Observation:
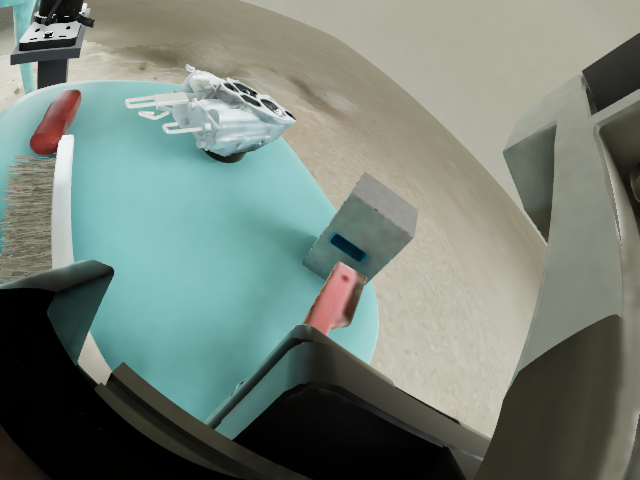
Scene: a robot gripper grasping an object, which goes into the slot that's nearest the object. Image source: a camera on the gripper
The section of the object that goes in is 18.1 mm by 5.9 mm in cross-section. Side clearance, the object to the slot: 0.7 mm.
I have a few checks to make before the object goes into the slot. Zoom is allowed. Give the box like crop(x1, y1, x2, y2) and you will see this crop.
crop(280, 190, 430, 340)
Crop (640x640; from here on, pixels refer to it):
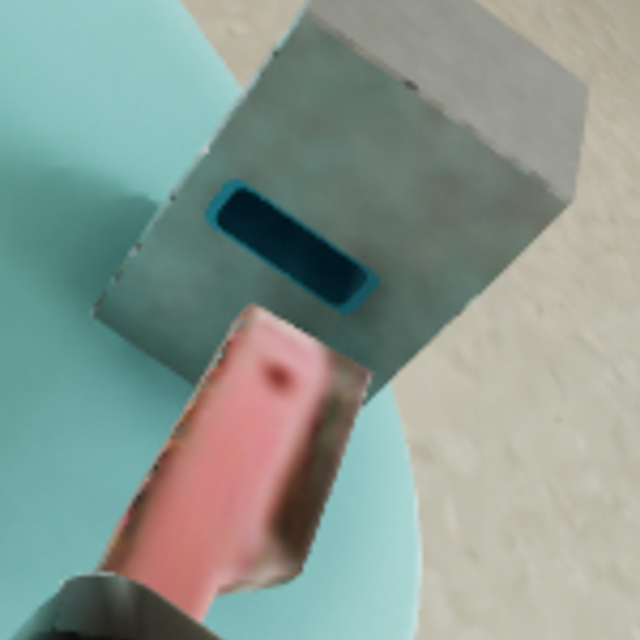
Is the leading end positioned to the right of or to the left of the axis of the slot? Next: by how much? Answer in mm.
6.4 mm right
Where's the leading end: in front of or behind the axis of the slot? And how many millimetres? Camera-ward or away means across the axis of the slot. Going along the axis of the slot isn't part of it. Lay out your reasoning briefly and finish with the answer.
Leading end at (306, 343), slot at (291, 248)
Gap along the axis ≈ 6.8 mm
Pushed straight in, it lands at (320, 309)
Its miss has a component of 43.6 px away from the viewer
Scale that way ≈ 6.24 px/mm
Offset = 43.6 / 6.24 = 7.0 mm
Answer: 7.0 mm behind
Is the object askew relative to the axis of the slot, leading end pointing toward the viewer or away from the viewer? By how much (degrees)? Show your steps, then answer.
If it were straight, the object would be seen about 43° from end-on
It's seen about 46° from end-on
Its rear end leans 46 - 43 = 3° away from the viewer, so its leading end points toward the viewer
Answer: 3° toward
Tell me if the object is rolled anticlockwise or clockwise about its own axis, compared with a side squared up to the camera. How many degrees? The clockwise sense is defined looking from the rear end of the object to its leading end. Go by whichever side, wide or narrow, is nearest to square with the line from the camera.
15° clockwise
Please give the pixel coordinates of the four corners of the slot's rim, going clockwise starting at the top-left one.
(239, 183), (372, 275), (339, 310), (210, 221)
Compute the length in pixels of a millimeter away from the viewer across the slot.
6.4
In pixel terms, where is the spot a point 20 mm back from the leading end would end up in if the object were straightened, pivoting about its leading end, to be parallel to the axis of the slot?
(256, 457)
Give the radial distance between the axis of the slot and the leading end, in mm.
9.5
